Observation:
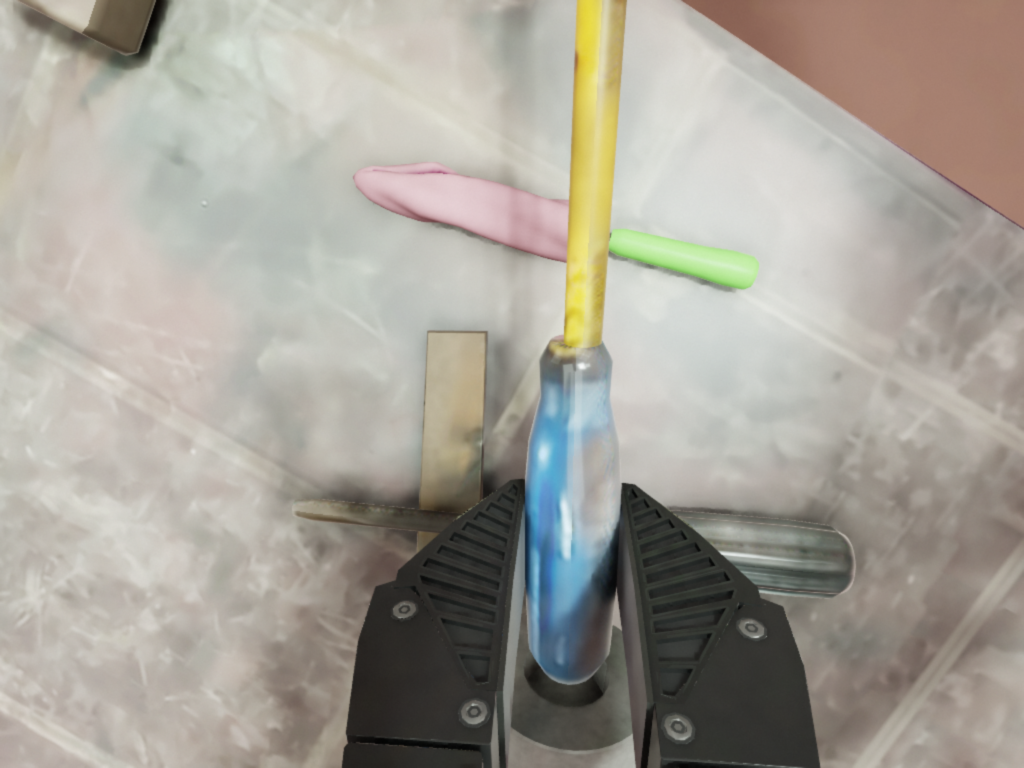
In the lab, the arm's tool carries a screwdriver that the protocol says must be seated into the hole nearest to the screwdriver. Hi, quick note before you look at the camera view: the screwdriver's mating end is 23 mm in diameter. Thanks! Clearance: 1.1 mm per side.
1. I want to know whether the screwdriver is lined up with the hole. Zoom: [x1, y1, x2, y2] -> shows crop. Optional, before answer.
[340, 318, 790, 768]
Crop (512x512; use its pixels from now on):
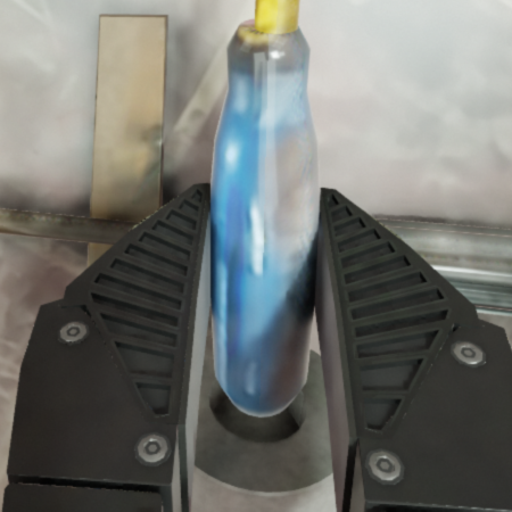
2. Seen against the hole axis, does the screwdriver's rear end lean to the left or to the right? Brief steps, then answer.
Leading end at (259, 395)
50 mm back along its center line: (265, 226)
If it were straight, that would be at (280, 228)
The difference has a component of 15.2 px to the left
At about 4.48 px/mm, that's 15.2 / 4.48 = 3.4 mm
Its rear end leans asin(3.4 / 50) = 4° that way, so its leading end points to the right
So: Left
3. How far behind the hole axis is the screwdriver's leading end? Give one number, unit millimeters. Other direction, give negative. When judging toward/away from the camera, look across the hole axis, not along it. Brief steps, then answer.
Leading end at (259, 395), hole at (257, 400)
Gap along the axis ≈ 5.1 mm
Pushed straight in, it lands at (257, 410)
Its miss has a component of 9.8 px toward the viewer
Scale that way ≈ 3.11 px/mm
Offset = 9.8 / 3.11 = 3.2 mm
So: -3.2
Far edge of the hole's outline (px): (262, 364)
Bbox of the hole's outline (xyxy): [208, 363, 307, 442]
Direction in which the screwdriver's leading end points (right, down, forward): [0.01, 0.93, 0.36]
